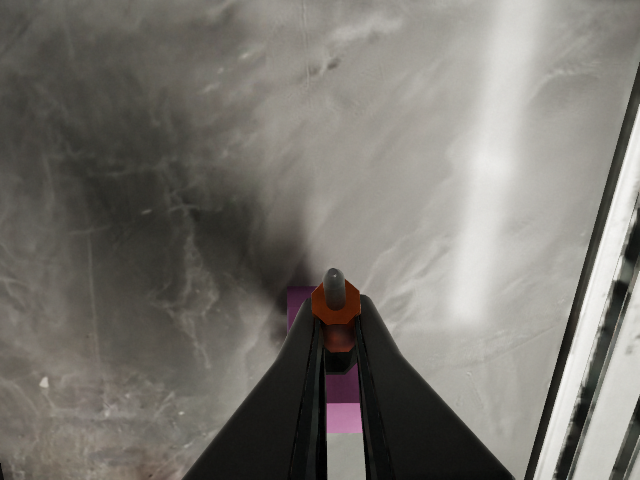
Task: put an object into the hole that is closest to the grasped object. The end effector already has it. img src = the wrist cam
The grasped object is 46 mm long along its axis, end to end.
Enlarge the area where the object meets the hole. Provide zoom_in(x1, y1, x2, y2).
zoom_in(230, 240, 430, 440)
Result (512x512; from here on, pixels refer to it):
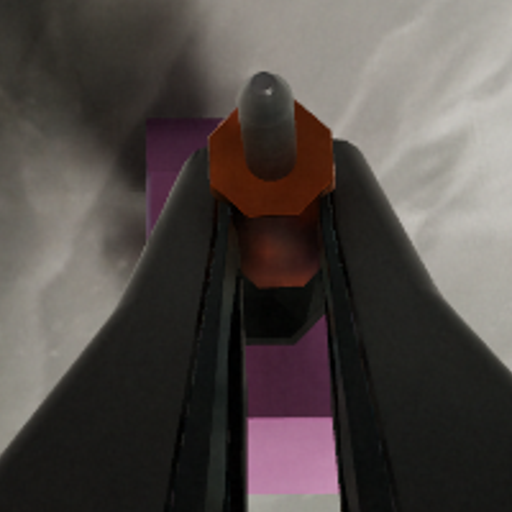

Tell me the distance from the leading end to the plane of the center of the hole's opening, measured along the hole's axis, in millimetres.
20.2 mm

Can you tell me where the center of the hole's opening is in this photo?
[265, 282]

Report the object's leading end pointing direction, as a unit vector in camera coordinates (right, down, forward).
[0.06, 0.41, 0.91]

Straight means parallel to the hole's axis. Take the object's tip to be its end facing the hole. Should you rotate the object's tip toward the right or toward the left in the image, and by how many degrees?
Toward the left, 5°

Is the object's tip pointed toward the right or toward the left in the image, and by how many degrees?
Toward the right, 5°

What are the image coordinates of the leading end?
[278, 234]

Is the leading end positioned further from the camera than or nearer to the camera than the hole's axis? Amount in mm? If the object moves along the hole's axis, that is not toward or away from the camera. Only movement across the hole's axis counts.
Nearer, 2.4 mm

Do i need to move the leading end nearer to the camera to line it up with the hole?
No

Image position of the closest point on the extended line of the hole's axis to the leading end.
[276, 214]

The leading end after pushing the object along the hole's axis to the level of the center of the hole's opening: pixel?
[266, 302]

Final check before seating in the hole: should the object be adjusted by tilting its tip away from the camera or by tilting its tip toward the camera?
It should be adjusted by tilting its tip 8° toward the camera.

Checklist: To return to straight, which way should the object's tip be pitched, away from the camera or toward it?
The tip should be pitched 8° toward the camera.

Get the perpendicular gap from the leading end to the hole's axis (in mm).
2.5 mm
